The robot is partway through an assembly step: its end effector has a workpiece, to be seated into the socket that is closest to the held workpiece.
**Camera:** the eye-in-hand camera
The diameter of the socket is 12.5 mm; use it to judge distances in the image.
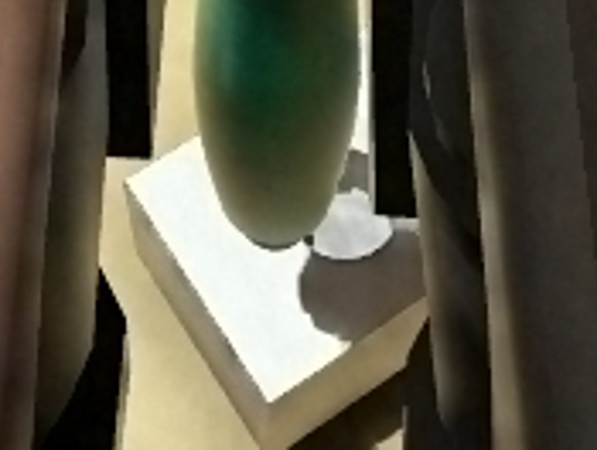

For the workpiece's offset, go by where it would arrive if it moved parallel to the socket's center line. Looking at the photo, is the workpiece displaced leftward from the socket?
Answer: Yes
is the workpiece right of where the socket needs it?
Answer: no
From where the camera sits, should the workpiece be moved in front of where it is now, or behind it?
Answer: behind
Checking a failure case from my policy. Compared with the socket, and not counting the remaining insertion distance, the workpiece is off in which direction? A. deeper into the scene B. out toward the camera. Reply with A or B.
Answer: B
